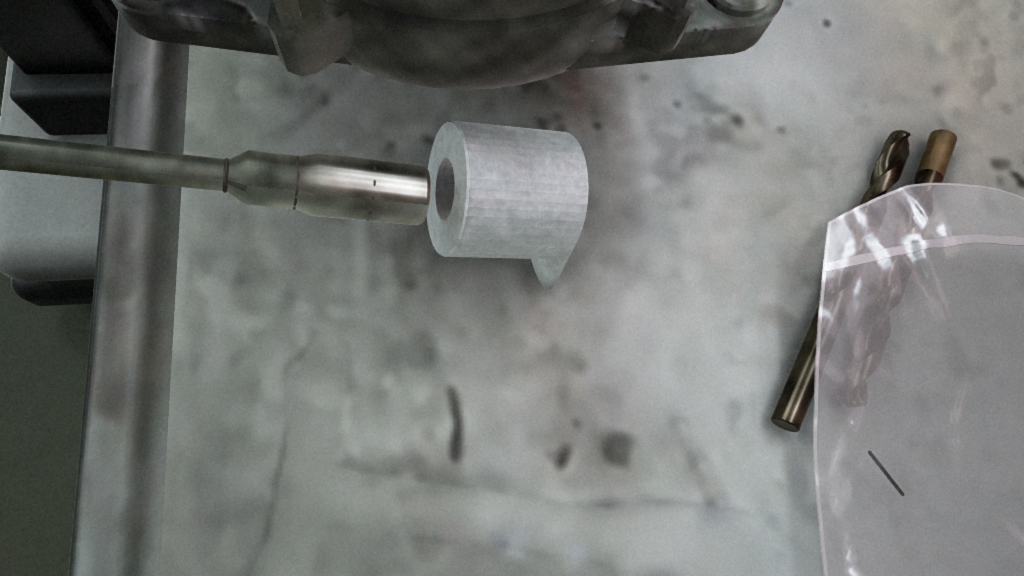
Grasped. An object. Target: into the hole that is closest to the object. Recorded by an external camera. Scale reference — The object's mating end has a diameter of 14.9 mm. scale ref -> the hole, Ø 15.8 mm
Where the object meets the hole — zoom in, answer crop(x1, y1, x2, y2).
crop(140, 40, 490, 390)
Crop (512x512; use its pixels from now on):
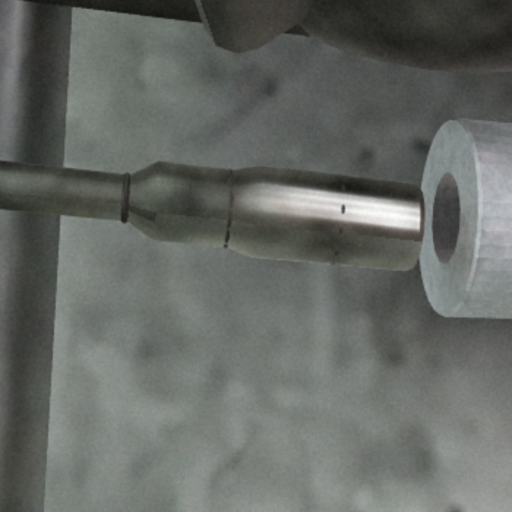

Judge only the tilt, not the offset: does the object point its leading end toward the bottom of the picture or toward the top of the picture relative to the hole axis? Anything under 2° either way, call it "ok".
Down

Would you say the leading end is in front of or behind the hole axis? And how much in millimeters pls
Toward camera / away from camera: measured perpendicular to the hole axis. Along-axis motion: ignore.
In front, 4 mm

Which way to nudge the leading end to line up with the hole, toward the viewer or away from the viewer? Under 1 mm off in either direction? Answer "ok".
Away

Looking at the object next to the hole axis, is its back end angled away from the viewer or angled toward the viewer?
Away

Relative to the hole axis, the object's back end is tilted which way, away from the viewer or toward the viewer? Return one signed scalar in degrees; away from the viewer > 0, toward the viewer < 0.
3
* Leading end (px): (414, 227)
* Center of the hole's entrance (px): (445, 218)
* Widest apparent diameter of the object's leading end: 89 px
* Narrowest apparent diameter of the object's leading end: 20 px
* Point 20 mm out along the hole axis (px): (331, 211)
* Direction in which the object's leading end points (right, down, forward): [0.93, 0.06, 0.35]
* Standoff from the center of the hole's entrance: 7 mm
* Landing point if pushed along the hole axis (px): (452, 229)
